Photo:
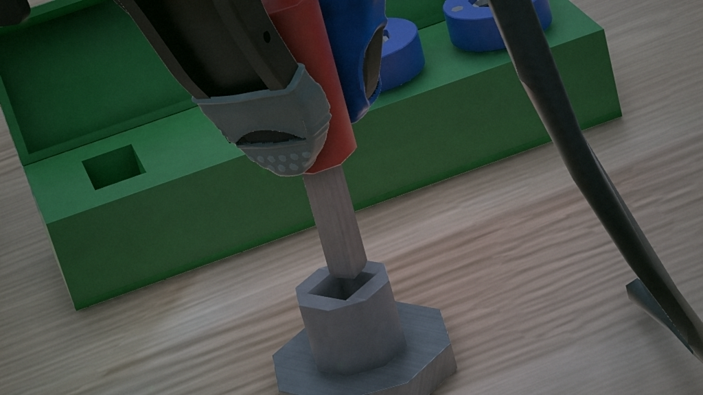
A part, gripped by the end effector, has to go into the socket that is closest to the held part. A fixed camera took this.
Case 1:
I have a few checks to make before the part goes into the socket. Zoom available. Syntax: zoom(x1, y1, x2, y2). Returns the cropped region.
zoom(250, 160, 410, 320)
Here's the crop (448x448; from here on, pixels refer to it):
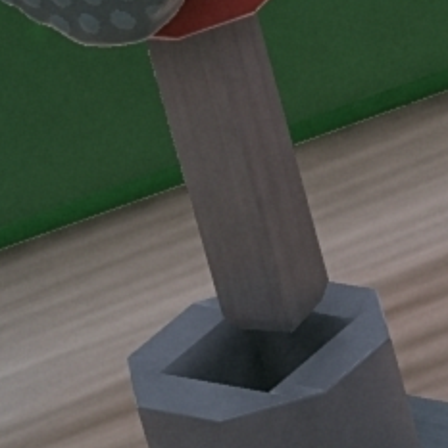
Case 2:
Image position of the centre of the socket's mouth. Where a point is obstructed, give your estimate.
[257, 346]
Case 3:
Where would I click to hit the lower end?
[280, 315]
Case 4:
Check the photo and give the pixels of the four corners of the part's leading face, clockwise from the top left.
[266, 293], [332, 297], [295, 338], [229, 333]
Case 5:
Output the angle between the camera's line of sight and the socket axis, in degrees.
62.0
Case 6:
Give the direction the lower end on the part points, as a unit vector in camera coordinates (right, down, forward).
[0.23, 0.87, 0.44]
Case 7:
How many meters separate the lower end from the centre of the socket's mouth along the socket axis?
0.002 m
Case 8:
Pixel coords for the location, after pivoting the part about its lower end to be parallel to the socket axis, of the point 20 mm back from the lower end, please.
[227, 127]
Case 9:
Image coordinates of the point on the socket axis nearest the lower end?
[251, 327]
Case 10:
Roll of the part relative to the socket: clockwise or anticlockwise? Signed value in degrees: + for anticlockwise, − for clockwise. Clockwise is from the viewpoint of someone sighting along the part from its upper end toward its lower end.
8.9
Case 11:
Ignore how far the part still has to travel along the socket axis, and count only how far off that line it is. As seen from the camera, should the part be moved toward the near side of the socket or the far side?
near
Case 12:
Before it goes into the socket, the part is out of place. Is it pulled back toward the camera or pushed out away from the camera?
Pushed out
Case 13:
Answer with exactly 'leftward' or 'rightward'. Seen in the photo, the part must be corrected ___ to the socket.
leftward
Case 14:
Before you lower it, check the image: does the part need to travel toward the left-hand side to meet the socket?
Yes
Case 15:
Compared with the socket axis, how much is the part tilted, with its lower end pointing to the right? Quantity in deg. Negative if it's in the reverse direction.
-0.3
